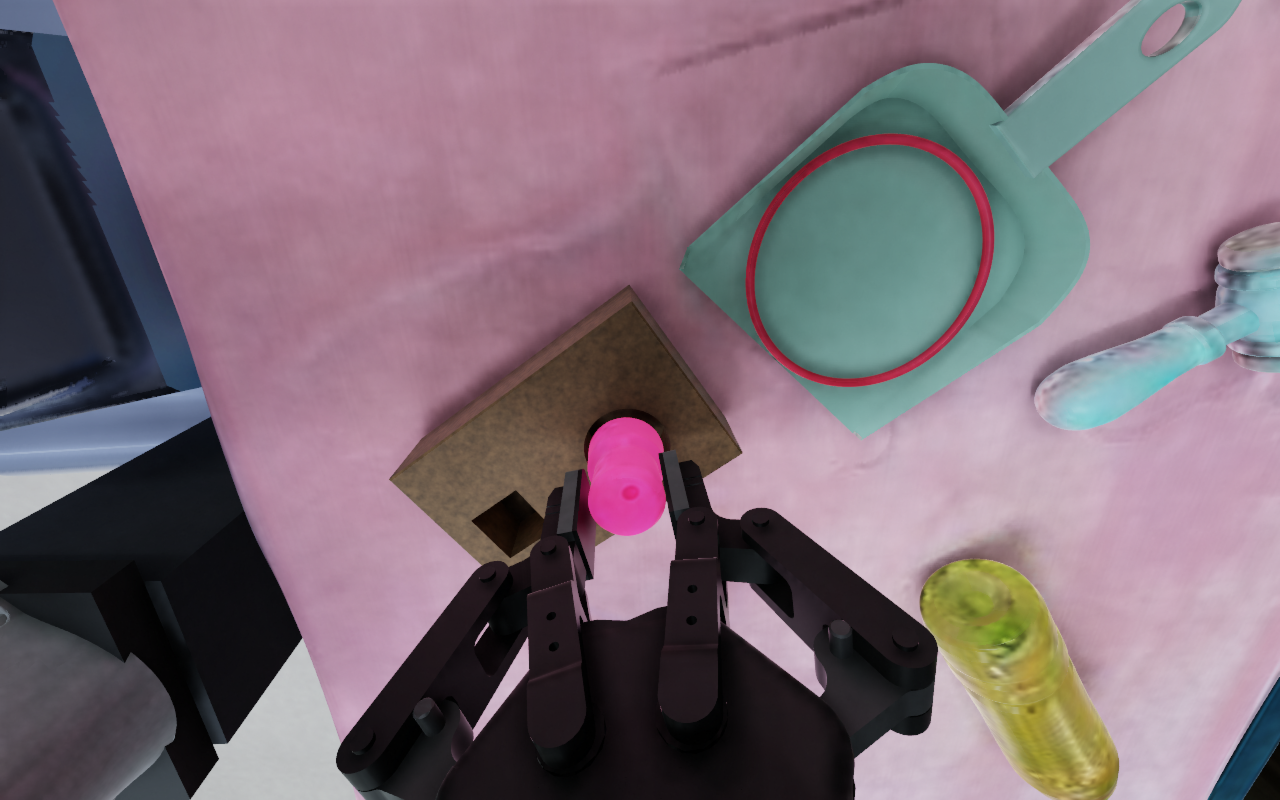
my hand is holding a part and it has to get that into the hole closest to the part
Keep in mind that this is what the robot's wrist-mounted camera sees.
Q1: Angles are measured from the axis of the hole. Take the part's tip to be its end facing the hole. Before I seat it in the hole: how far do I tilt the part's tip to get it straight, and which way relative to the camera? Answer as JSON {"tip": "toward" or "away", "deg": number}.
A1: {"tip": "toward", "deg": 2.5}

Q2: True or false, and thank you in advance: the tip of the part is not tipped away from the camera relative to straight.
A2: False

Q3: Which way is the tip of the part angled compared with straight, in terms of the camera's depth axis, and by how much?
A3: Away from the camera, 2.5°
